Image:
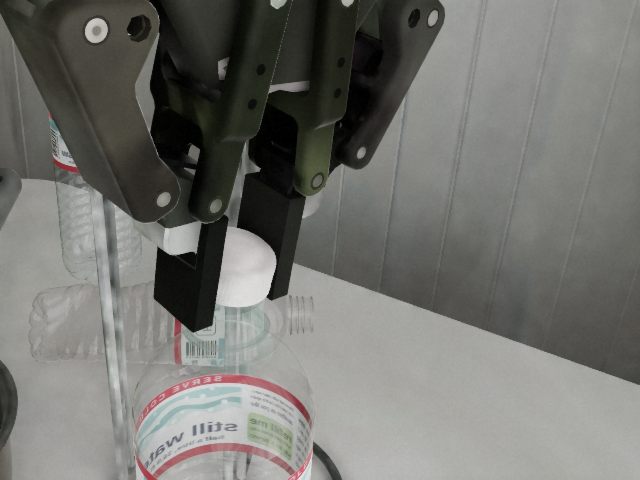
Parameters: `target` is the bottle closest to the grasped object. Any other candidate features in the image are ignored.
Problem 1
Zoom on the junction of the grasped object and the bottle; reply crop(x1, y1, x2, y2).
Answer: crop(160, 220, 310, 370)
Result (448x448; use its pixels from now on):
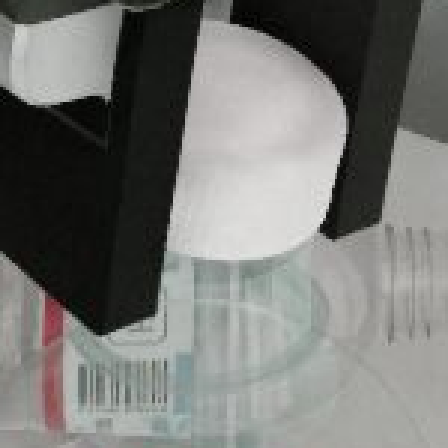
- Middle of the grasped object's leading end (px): [202, 173]
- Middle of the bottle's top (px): [198, 308]
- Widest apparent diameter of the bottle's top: 261 px
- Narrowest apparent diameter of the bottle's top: 147 px
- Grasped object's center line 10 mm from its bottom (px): [223, 100]
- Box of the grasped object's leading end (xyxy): [73, 93, 327, 260]
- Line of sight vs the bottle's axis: 56°
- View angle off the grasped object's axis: 52°
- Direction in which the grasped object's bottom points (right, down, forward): [-0.28, 0.79, 0.54]

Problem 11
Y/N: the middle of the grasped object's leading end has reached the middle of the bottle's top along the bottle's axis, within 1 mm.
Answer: No
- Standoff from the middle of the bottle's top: 15 mm
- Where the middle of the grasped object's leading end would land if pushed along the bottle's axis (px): [200, 287]

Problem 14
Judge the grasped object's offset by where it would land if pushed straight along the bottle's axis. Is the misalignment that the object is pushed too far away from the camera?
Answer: Yes

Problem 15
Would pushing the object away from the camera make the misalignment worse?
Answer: Yes

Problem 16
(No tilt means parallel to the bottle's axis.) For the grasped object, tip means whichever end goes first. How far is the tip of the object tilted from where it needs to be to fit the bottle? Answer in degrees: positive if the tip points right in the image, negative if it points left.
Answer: -11°

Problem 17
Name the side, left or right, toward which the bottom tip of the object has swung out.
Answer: left

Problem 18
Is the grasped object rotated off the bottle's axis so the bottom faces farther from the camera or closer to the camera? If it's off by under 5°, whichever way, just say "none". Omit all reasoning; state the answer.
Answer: Farther

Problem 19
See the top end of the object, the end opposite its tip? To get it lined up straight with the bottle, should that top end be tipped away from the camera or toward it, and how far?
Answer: Away from the camera, 8 degrees.
